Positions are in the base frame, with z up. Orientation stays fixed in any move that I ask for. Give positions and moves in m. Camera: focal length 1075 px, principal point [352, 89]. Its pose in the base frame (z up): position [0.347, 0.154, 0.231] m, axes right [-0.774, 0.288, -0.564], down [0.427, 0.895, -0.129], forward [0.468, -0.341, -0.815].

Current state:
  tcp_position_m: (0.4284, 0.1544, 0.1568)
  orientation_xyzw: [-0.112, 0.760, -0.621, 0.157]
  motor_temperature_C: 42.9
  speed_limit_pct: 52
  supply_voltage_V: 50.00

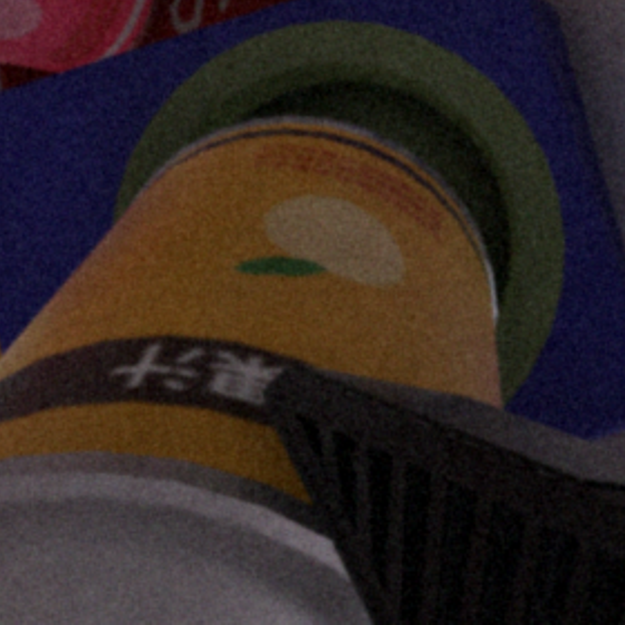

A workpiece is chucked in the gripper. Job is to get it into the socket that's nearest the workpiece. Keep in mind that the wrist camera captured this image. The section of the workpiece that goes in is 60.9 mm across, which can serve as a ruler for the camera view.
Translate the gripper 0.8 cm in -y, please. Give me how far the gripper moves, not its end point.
(0.0000, -0.0080, 0.0000)

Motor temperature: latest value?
42.9 C
